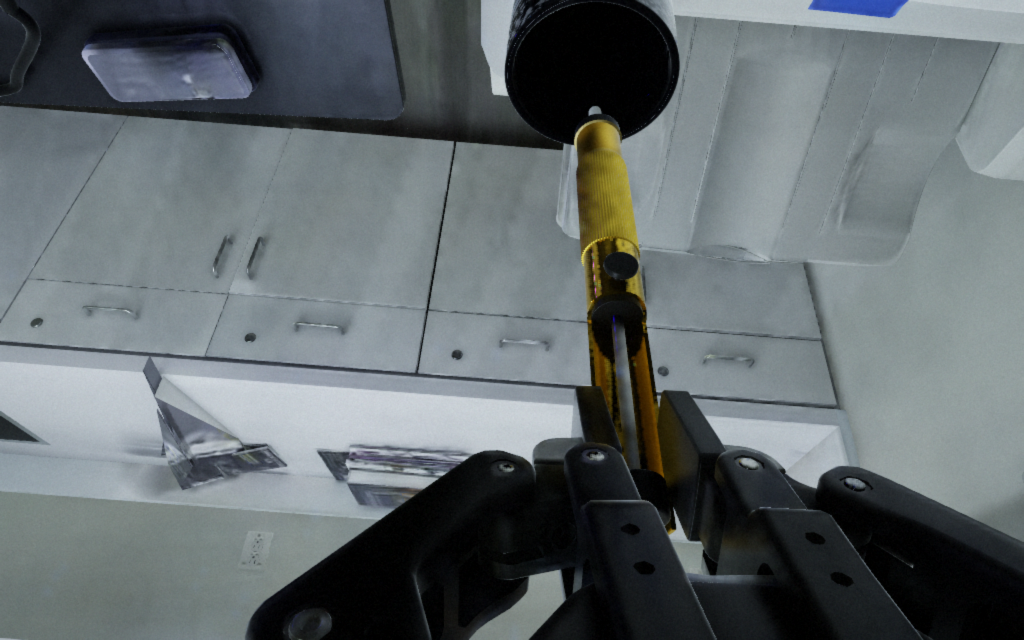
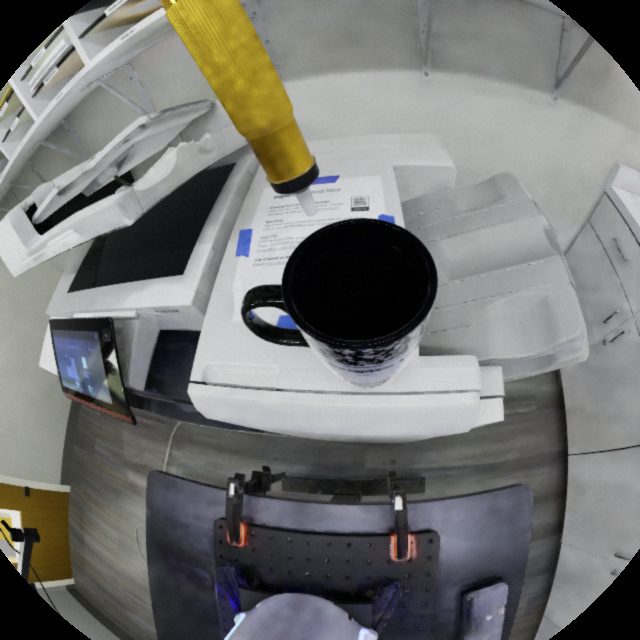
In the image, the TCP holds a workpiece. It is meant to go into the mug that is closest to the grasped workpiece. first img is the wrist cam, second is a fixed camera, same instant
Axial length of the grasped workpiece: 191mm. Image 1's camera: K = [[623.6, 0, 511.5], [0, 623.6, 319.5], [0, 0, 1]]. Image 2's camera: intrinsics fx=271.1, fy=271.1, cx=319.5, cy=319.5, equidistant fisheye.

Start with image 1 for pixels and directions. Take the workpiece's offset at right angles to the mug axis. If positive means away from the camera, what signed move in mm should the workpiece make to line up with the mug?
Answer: +15.3 mm
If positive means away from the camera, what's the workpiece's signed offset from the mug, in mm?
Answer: -15.3 mm
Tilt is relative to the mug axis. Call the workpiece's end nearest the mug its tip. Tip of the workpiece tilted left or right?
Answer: Left
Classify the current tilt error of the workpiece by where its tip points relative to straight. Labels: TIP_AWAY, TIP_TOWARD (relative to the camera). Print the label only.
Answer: TIP_AWAY
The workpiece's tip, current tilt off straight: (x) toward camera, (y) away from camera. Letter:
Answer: y
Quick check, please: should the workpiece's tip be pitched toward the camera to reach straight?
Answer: Yes
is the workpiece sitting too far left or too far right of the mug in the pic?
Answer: too far right
